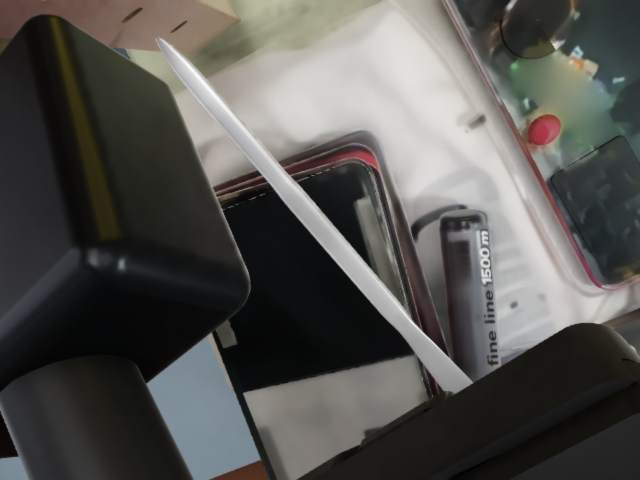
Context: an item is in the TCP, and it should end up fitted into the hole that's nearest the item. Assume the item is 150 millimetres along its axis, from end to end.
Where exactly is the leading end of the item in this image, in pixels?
(156, 36)
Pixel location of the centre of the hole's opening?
(131, 15)
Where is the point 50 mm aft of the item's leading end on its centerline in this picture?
(286, 187)
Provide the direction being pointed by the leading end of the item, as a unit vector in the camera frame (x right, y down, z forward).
[-0.64, -0.74, -0.21]
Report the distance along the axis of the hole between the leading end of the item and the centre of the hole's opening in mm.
8 mm
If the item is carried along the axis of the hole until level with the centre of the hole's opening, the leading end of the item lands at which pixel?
(136, 8)
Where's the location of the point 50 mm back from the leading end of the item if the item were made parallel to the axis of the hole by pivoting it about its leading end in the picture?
(267, 201)
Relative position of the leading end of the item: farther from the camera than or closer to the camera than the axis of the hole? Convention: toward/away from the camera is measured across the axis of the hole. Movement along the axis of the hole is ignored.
closer
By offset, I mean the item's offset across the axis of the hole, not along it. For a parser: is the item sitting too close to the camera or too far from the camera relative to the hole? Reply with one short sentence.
It is too close to the camera.
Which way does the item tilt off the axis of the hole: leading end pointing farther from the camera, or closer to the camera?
farther
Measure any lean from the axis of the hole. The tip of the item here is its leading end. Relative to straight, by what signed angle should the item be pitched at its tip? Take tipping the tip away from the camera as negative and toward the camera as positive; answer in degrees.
+2°
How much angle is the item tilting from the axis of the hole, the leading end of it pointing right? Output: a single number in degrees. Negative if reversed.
-7
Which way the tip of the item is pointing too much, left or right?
It points too much to the left.
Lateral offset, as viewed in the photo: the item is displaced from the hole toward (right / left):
Right
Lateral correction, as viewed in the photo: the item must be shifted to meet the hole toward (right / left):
Left
